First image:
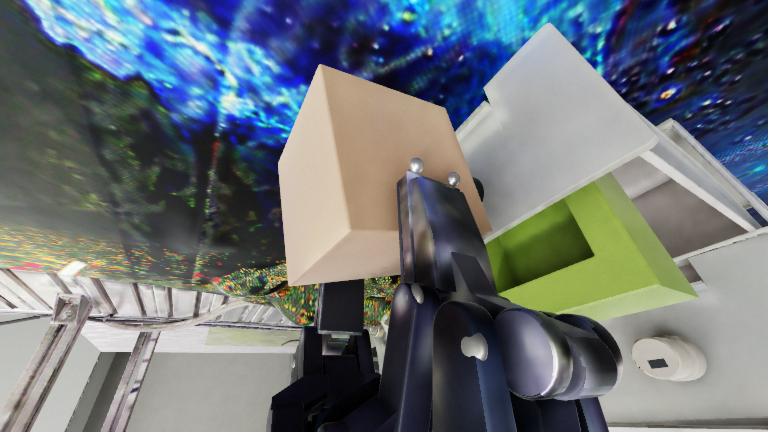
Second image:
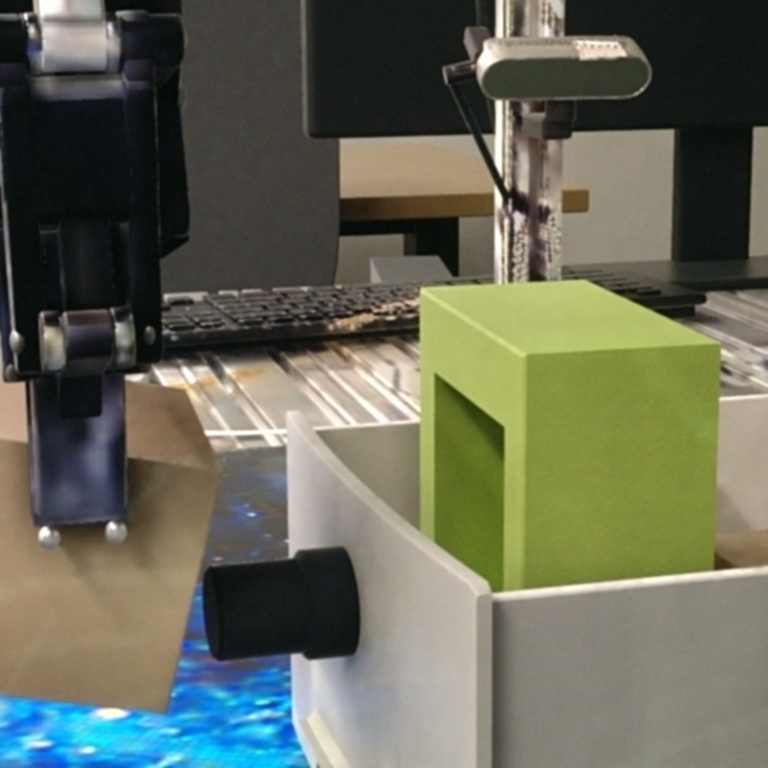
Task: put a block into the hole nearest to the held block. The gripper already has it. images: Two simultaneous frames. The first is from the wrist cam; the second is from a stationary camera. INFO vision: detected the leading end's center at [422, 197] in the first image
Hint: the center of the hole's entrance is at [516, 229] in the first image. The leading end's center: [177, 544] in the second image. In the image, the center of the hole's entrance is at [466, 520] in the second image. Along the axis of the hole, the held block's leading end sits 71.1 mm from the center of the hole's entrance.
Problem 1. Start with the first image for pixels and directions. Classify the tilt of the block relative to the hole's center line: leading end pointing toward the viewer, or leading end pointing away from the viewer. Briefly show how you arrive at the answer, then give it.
If it were straight, the block would be seen about 56° from end-on
It's seen about 48° from end-on
Its rear end leans 56 - 48 = 8° toward the viewer, so its leading end points away from the viewer
=> Away

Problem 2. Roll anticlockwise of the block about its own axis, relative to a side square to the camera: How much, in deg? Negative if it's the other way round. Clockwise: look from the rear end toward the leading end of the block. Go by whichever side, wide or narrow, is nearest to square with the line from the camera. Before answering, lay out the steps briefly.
Across its leading end, its midline runs from [407, 147] to [440, 257]
Square to the camera, that would run from [429, 135] to [416, 258]
So it's rolled about 32° anticlockwise
=> 32

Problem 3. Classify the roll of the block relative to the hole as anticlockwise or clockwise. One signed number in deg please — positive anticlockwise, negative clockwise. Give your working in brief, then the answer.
Across its leading end, its midline runs from [407, 147] to [440, 257]
Matched to the hole, that would run from [404, 151] to [444, 254]
So it's rolled about 5° clockwise
=> -5

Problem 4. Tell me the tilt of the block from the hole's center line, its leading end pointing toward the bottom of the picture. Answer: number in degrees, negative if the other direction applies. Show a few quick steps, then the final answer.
Leading end at [422, 197]
50 mm back along its center line: [324, 188]
If it were straight, that would be at [323, 164]
The difference has a component of 22.6 px toward the bottom of the picture
At about 2.57 px/mm, that's 22.6 / 2.57 = 8.8 mm
Its rear end leans asin(8.8 / 50) = 10° that way, so its leading end points toward the top of the picture
=> -10

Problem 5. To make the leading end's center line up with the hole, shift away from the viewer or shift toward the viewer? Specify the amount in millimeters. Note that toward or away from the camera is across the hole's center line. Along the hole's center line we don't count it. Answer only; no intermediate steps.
0.4 mm toward

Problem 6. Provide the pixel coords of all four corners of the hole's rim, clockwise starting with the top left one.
[467, 213], [543, 159], [595, 256], [491, 296]

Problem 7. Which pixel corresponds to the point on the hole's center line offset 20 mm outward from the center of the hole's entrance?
[494, 221]

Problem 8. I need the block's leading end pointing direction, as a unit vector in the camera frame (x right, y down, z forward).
[0.83, 0.03, 0.56]

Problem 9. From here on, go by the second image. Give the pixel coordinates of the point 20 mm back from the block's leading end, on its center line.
[93, 533]

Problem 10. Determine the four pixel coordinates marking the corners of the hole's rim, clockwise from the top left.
[434, 371], [504, 427], [502, 685], [434, 600]

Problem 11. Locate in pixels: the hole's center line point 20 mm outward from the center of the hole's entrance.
[387, 526]

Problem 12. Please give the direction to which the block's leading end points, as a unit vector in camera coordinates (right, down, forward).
[0.94, 0.16, 0.30]

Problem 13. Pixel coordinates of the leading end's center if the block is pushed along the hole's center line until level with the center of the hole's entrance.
[467, 522]

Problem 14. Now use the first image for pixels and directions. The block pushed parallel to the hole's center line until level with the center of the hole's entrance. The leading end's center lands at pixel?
[516, 229]

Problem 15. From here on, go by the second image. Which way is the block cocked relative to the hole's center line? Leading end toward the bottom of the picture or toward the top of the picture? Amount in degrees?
12 degrees down

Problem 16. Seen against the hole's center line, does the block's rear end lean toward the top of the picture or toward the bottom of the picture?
Up
